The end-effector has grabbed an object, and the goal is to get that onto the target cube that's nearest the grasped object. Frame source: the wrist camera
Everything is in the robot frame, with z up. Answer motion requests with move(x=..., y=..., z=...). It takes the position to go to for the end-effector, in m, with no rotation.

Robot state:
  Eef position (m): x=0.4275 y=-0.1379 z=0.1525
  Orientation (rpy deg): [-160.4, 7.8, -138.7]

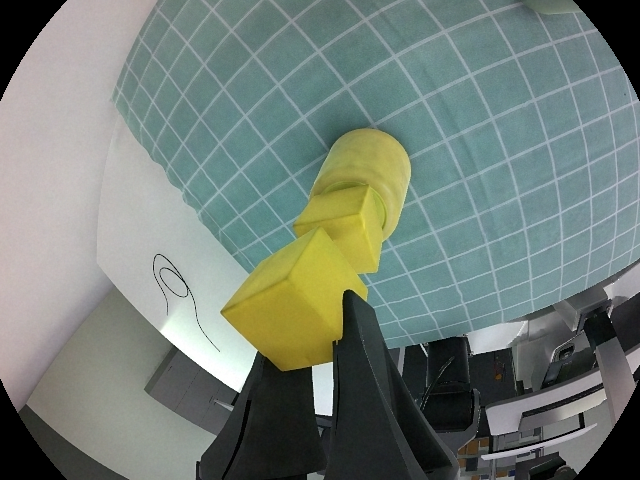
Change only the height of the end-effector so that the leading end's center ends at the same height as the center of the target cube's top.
move(x=0.4275, y=-0.1379, z=0.1319)

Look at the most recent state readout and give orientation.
[-160.4, 7.8, -138.7]

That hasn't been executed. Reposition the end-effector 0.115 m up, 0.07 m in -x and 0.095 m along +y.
move(x=0.3575, y=-0.0429, z=0.2675)
